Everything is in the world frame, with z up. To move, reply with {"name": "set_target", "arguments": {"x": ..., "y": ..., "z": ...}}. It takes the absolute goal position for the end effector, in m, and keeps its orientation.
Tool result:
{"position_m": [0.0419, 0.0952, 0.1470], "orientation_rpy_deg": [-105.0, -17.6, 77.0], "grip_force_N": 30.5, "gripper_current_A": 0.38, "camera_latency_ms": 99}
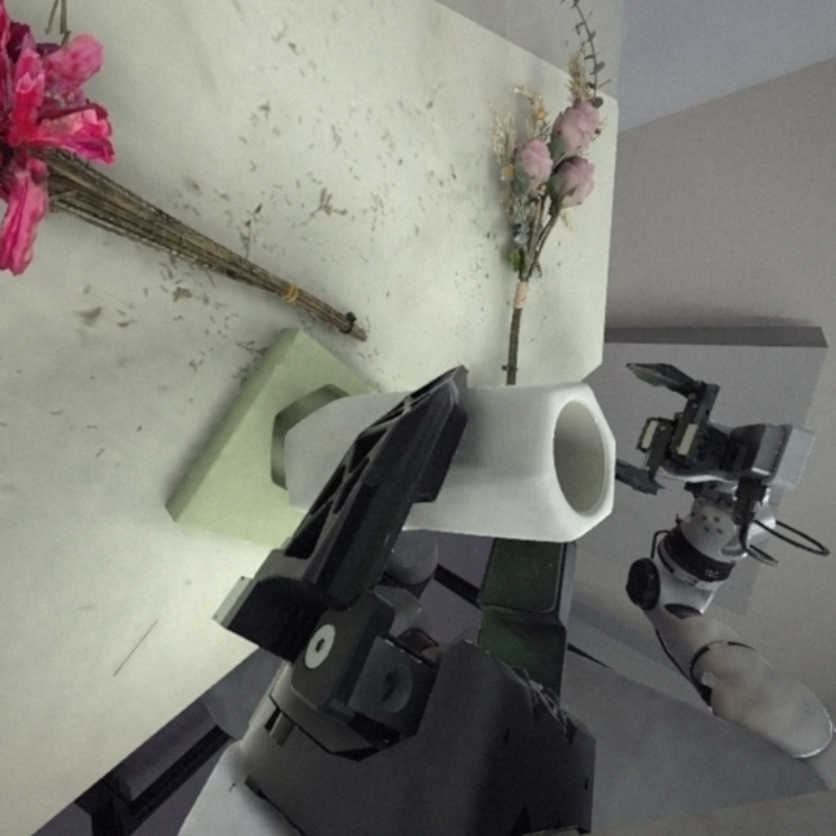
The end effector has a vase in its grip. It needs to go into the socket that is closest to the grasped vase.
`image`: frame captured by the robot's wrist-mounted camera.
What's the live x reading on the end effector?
0.0419 m
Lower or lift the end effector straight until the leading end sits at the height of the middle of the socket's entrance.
{"name": "set_target", "arguments": {"x": 0.0419, "y": 0.0952, "z": 0.1272}}
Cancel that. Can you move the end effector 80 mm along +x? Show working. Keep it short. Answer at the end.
Now at [0.0419, 0.0952, 0.1470]
Move by [0.0800, 0.0000, 0.0000]
x: 0.0419 + 0.0800 = 0.1219
y: 0.0952 + 0.0000 = 0.0952
z: 0.1470 + 0.0000 = 0.1470
=> {"name": "set_target", "arguments": {"x": 0.1219, "y": 0.0952, "z": 0.1470}}
